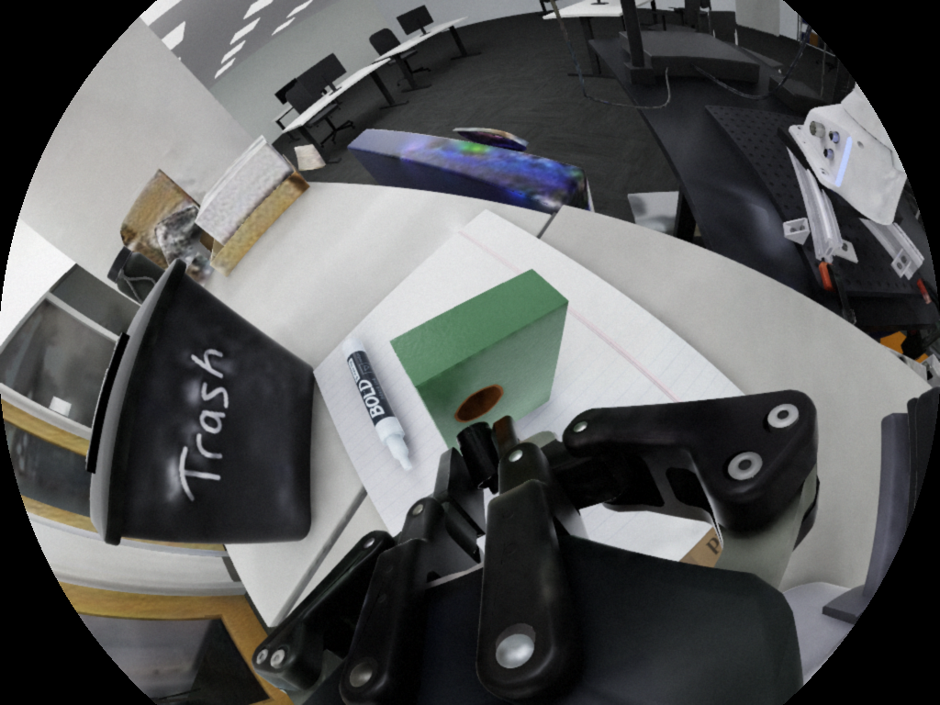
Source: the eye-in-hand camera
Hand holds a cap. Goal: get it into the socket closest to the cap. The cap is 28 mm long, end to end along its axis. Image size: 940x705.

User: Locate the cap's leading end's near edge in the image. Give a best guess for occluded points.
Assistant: (467, 425)
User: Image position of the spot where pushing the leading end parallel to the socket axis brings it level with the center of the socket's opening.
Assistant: (461, 415)
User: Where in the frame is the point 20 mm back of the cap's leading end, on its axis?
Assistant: (494, 473)
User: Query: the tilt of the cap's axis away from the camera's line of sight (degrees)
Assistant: 69°
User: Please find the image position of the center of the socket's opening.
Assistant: (479, 404)
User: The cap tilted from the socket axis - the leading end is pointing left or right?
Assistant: Right
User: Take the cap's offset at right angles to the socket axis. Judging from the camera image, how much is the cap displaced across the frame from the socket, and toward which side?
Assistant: 9 mm toward the left
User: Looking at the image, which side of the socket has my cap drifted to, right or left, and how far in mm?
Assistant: Left, 9 mm
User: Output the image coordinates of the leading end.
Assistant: (472, 431)
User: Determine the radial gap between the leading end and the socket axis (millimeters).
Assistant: 9 mm
